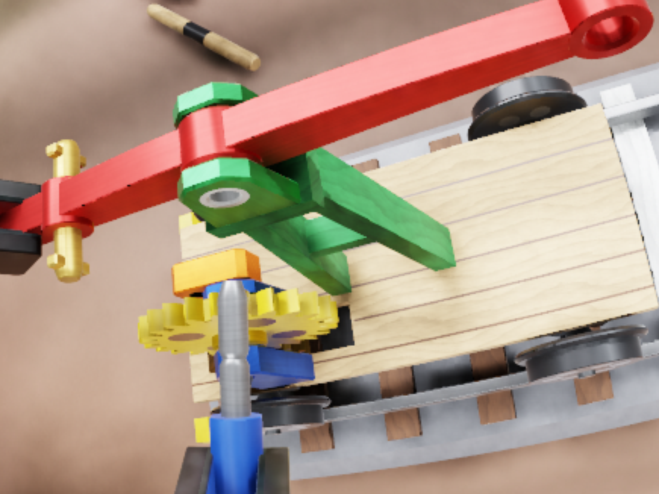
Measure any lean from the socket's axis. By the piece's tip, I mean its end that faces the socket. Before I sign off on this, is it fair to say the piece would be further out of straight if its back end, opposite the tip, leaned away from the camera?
Yes

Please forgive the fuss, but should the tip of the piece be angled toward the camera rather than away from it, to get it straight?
No

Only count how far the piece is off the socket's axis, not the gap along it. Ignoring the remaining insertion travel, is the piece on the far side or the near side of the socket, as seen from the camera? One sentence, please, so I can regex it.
It is on the far side.

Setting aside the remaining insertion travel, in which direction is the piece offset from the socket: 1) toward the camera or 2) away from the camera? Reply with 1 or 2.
2

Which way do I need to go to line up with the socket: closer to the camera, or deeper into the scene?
Closer to the camera.

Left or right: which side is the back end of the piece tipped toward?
Left
